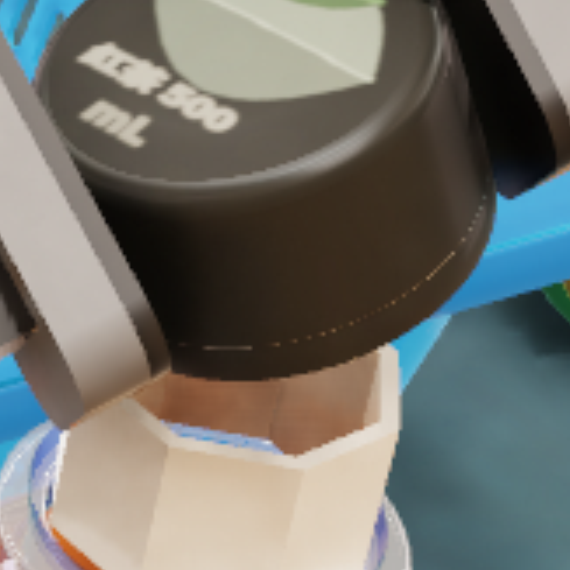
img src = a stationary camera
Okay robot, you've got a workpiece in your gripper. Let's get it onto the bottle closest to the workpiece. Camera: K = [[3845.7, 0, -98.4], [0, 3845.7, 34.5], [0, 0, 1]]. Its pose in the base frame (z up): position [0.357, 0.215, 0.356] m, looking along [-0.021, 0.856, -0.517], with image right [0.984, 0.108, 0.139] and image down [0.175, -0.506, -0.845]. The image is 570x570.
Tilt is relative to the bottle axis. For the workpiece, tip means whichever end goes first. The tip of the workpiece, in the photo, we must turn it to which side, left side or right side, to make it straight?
left
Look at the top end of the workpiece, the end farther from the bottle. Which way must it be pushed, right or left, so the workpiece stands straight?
Right
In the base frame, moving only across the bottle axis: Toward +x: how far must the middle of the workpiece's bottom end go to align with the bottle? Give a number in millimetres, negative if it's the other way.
-0.5
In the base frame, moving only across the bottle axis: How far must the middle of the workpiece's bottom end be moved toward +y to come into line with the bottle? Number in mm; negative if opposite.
2.1
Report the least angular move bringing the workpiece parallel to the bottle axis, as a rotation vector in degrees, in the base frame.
[-9, 23, 0]
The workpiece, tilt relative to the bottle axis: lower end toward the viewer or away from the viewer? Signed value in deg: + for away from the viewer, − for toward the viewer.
12
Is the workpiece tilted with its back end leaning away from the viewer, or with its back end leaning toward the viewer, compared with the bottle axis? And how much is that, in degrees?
12° toward
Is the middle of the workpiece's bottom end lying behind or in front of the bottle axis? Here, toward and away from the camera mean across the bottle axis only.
In front
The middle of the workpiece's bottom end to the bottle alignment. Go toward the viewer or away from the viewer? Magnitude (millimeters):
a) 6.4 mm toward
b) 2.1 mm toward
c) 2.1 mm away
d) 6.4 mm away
c
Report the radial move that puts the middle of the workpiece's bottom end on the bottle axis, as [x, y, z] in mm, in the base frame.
[-0.5, 2.1, 0.0]
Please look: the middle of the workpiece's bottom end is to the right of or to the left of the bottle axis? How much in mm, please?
0.7 mm right
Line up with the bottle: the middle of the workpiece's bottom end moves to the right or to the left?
Left
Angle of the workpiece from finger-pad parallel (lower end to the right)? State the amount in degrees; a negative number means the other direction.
0
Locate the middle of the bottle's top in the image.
[243, 363]
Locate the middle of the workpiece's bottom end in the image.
[284, 233]
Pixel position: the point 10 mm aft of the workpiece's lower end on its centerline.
[254, 128]
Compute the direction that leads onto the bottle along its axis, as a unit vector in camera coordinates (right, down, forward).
[-0.14, 0.84, 0.52]
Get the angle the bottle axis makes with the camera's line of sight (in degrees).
55
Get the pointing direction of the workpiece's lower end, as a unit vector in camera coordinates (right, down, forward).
[0.27, 0.76, 0.59]
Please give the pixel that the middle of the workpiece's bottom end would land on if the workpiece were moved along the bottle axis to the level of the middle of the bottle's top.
[249, 381]
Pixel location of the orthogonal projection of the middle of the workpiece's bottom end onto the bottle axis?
[277, 215]
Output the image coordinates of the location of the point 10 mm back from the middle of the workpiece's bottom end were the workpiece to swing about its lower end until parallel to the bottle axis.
[311, 116]
